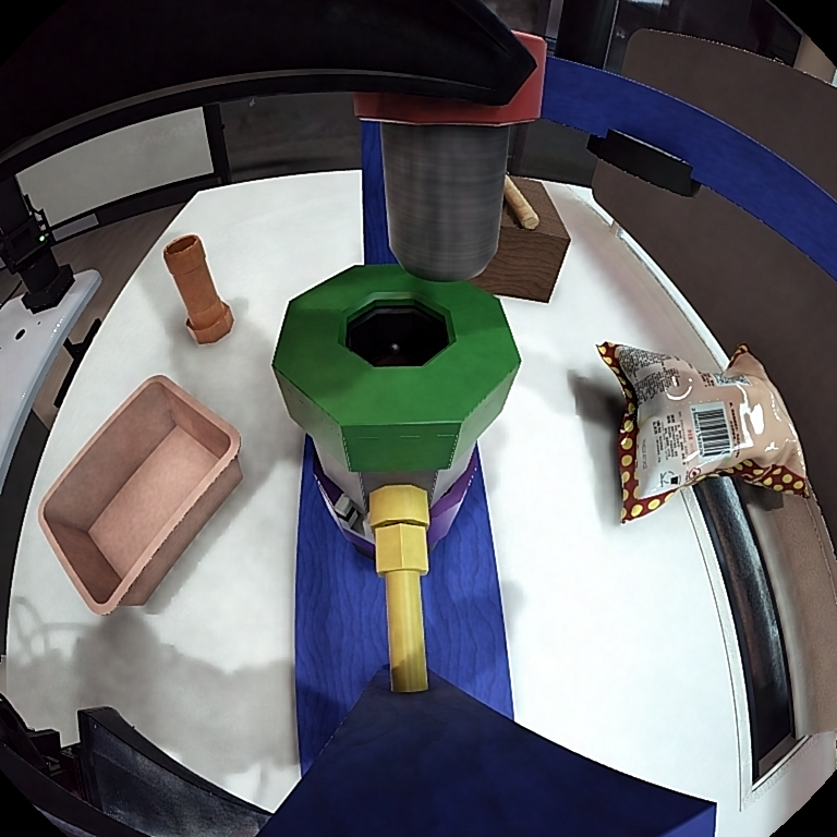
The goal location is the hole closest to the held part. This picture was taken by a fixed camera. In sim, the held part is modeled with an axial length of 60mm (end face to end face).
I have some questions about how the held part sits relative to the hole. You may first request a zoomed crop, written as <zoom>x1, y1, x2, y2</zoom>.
<zoom>250, 10, 680, 440</zoom>
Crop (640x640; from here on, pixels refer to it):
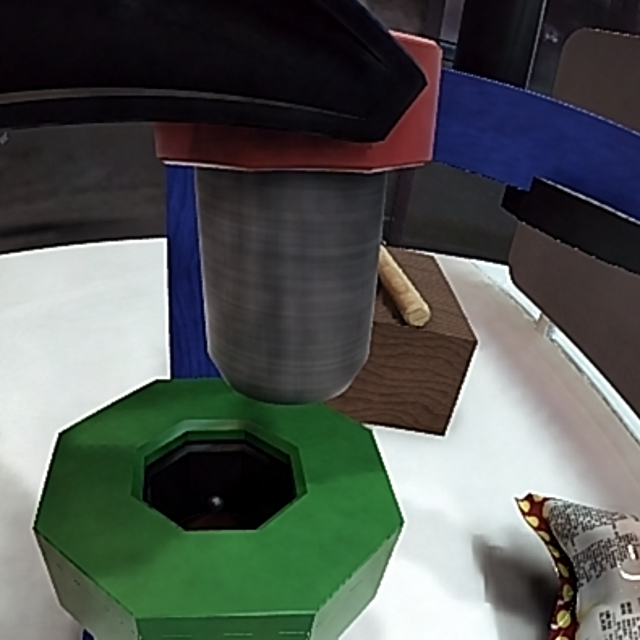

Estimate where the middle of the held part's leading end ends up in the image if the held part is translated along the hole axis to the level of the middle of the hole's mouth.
(277, 455)

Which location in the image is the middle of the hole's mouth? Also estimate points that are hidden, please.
(218, 468)

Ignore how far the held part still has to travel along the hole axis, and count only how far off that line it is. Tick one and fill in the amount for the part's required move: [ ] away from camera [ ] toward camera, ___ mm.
Toward camera, 4.9 mm

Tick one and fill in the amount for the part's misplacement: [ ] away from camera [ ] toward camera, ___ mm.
Away from camera, 4.9 mm

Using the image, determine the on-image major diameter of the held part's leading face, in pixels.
136 px

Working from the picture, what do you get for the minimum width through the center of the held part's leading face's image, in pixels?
69 px

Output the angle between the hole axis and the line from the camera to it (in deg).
49 degrees

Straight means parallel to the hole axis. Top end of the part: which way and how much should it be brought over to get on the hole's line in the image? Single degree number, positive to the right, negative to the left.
5°

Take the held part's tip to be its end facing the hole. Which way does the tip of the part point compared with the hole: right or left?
Right

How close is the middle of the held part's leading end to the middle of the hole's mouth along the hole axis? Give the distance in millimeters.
18.3 mm

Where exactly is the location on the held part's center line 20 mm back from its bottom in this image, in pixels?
(289, 256)

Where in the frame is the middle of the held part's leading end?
(287, 370)
